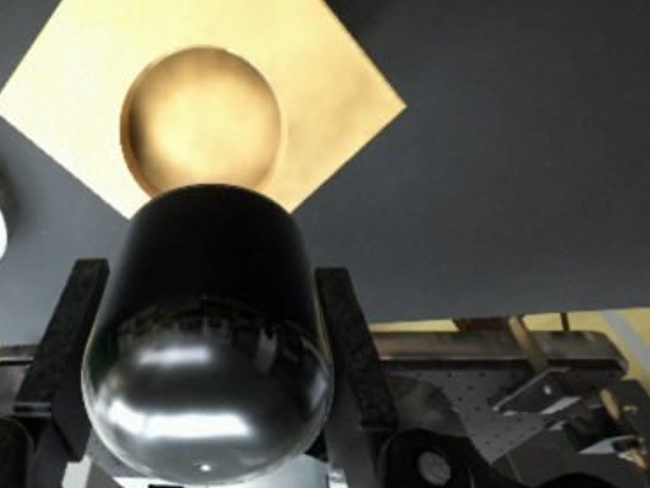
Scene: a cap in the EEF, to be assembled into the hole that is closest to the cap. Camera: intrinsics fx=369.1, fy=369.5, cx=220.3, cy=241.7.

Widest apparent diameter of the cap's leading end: 188 px
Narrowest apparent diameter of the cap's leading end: 140 px
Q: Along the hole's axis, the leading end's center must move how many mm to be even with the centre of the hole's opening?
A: Unclear from nearly end-on: roughly 22 to 35 mm. A side view would help.
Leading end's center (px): (213, 264)
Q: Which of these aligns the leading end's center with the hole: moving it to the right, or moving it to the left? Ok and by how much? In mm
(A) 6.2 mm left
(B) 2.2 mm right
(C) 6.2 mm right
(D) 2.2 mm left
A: A
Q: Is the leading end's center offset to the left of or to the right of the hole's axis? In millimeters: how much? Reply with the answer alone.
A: Right, 6.2 mm
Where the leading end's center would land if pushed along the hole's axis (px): (214, 224)
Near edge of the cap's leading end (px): (222, 183)
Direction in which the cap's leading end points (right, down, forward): [0.01, -0.64, 0.77]
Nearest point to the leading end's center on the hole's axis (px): (199, 158)
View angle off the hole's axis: 9°
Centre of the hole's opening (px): (203, 139)
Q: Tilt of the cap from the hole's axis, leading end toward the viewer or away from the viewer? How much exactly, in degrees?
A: Toward, 15°
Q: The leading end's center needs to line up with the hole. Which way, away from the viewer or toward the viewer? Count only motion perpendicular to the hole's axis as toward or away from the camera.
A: Toward
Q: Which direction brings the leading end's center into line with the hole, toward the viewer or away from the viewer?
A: Toward
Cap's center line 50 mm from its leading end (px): (205, 452)
